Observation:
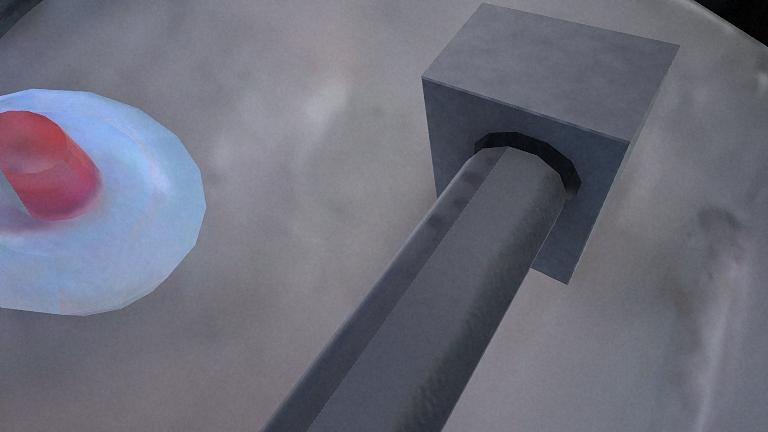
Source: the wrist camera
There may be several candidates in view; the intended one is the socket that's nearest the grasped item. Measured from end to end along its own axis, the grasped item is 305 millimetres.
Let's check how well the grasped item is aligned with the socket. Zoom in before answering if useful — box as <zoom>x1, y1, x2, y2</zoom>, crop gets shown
<zoom>250, 20, 630, 400</zoom>
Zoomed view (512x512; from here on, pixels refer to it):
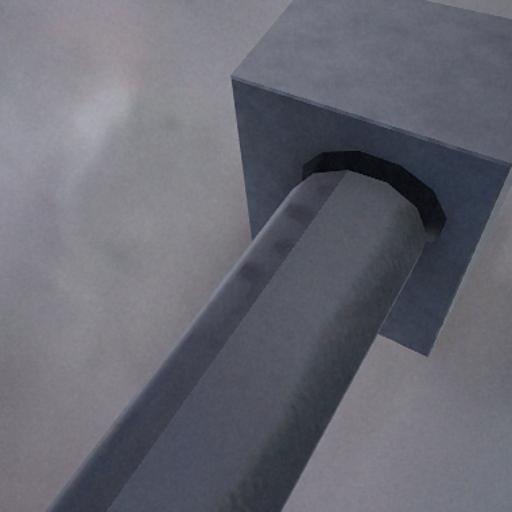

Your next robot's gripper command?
Tilt the grasped item's back end 11° away from the camera, pivoting on its leading end. Shift the grasped item 3.7 mm toward the camera. Then guide it straight in.

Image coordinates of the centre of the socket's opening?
(368, 201)

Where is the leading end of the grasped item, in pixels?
(353, 223)

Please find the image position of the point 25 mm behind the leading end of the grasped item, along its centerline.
(314, 285)

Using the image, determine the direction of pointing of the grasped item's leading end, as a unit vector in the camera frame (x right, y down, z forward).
[0.54, -0.65, 0.53]

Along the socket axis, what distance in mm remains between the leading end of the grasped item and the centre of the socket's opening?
5.7 mm

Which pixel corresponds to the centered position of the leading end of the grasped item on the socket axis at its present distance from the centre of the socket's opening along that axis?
(358, 216)

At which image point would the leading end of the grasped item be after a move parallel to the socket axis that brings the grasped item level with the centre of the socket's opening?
(363, 208)
